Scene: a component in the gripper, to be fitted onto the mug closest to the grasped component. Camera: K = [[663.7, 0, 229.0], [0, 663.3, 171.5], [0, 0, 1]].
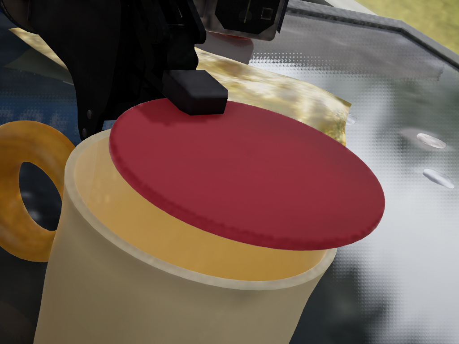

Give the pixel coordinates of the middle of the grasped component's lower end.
(248, 166)
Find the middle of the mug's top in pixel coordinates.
(207, 192)
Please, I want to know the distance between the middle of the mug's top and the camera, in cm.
21.9 cm
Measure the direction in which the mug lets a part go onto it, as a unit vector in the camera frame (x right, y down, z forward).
[-0.30, 0.84, 0.45]
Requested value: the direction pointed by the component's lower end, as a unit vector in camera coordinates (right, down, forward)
[-0.24, 0.85, 0.46]
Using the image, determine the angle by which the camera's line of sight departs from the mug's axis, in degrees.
61 deg
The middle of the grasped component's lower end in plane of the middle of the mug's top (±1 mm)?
no
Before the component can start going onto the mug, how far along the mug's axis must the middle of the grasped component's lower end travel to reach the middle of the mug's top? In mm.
14 mm
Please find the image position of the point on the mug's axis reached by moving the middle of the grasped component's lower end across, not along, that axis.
(219, 156)
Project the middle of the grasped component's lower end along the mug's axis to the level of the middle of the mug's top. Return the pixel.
(234, 201)
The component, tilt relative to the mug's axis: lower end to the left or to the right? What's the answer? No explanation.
right
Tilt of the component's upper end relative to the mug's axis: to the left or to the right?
left
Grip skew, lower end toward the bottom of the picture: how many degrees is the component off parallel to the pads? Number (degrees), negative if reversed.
+90
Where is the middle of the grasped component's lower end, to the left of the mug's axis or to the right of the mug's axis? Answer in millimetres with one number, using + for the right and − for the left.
+10
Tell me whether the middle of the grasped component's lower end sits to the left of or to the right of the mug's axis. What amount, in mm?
right, 10 mm
